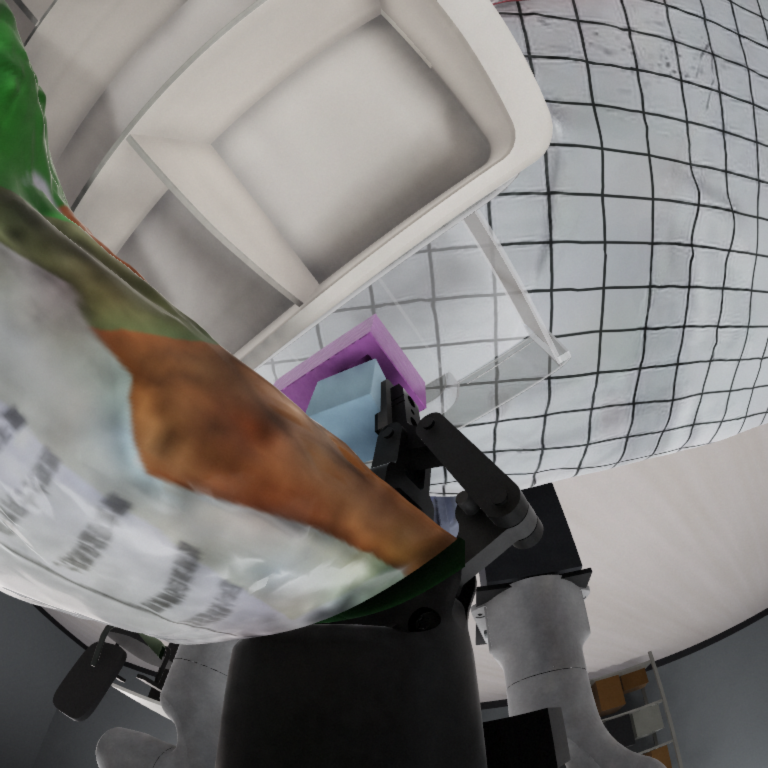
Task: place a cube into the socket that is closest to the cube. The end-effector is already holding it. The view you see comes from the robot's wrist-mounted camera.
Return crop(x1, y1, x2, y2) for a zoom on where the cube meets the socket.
crop(280, 320, 450, 490)
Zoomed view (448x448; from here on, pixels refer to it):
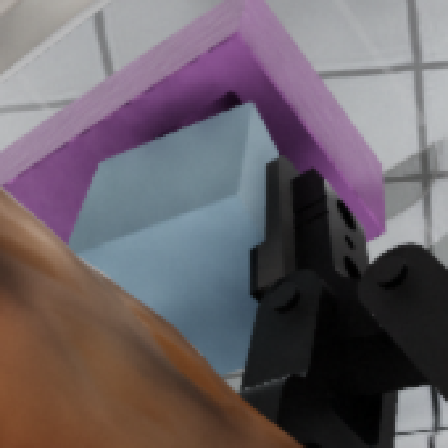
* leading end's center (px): [212, 200]
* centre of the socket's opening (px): [213, 197]
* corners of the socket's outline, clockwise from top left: [96, 174], [232, 89], [331, 219], [197, 293]
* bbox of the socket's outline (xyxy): [96, 89, 331, 293]
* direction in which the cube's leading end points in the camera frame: [0.05, -0.50, 0.87]
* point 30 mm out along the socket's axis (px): [195, 275]
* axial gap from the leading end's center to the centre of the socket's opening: 8 mm
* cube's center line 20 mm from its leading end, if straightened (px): [199, 252]
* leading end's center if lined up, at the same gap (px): [208, 217]
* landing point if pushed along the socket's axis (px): [216, 181]

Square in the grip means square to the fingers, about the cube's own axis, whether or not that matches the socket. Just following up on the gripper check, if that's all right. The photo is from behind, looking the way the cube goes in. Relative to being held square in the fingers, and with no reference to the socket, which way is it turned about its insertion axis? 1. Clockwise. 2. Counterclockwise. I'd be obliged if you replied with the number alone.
1

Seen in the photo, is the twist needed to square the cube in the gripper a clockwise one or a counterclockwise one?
It's a counterclockwise twist.

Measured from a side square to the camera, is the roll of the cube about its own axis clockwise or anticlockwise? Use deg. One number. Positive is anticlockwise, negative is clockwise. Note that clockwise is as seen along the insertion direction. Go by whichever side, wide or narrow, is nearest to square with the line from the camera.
36

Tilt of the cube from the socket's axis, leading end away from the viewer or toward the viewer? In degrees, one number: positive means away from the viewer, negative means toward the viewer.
-1

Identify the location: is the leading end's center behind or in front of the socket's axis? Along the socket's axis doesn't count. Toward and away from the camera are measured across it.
in front

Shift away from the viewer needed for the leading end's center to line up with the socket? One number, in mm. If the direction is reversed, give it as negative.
4

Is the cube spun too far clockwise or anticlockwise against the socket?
clockwise

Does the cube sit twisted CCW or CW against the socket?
It sits twisted 10° CW.
